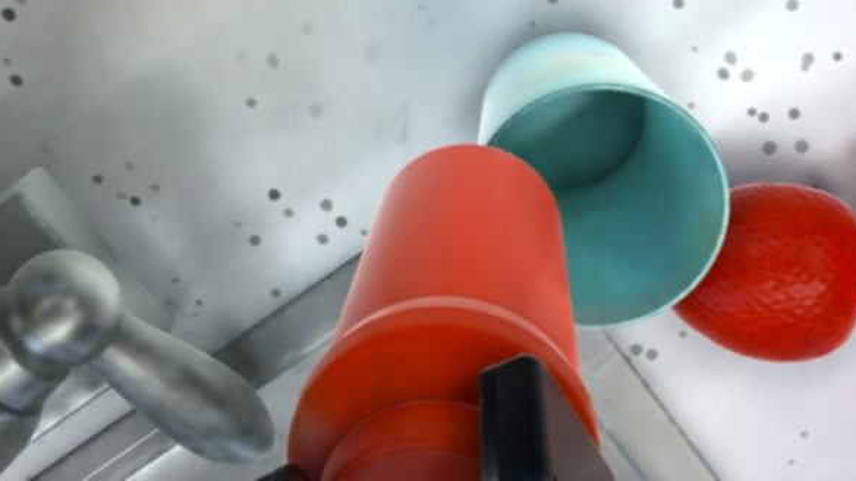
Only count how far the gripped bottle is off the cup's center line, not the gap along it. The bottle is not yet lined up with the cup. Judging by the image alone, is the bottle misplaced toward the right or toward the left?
Toward the left
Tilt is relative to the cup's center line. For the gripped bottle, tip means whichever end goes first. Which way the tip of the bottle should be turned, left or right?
It should be turned to the left.
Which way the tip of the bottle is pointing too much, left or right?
It points too much to the right.
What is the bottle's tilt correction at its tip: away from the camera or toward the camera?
The tip needs 2° away from the camera.
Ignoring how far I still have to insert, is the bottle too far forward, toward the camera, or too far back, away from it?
It's too far forward.
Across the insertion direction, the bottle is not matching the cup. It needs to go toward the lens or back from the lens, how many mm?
Back from the lens, 9 mm.
